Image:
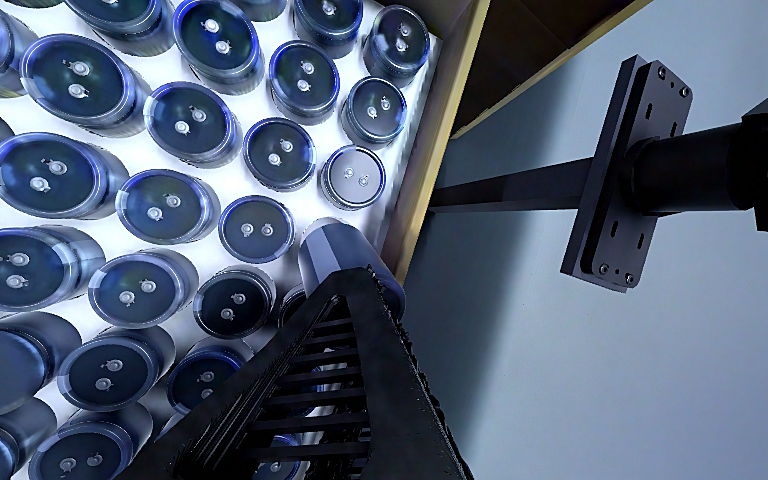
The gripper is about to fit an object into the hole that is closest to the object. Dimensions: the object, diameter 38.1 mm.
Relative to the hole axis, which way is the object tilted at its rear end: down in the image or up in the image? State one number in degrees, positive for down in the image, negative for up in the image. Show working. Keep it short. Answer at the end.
Leading end at (334, 253)
10 mm back along its center line: (338, 263)
If it were straight, that would be at (336, 256)
The difference has a component of 7.5 px down in the image
At about 1.93 px/mm, that's 7.5 / 1.93 = 3.9 mm
Its rear end leans asin(3.9 / 10) = 23° that way, so its leading end points up in the image
Answer: +23
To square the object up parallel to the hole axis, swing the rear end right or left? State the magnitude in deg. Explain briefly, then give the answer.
Leading end at (334, 253)
10 mm back along its center line: (338, 263)
If it were straight, that would be at (336, 256)
The difference has a component of 2.3 px right
At about 1.96 px/mm, that's 2.3 / 1.96 = 1.2 mm
Its rear end leans asin(1.2 / 10) = 7° that way, so its leading end points left
Answer: Left, 7°
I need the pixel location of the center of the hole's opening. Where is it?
(331, 246)
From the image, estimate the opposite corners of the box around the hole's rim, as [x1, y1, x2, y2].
[300, 216, 359, 274]
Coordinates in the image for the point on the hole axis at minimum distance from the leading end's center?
(337, 252)
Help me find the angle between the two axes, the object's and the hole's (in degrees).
24°
